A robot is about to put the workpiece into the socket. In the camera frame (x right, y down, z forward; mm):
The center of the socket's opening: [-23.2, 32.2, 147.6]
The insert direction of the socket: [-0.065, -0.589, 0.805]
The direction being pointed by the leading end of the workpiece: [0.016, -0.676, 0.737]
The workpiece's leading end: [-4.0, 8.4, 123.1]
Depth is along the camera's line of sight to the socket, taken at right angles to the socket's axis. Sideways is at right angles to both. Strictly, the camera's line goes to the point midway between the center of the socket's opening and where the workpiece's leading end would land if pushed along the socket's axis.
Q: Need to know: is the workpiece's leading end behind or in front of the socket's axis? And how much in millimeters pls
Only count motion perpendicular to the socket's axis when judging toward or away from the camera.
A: 35 mm in front
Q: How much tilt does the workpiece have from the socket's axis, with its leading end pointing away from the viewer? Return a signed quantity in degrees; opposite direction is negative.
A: -7
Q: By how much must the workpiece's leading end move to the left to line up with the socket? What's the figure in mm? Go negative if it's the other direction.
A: 16
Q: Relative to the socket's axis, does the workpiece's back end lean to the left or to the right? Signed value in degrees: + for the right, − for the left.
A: -4
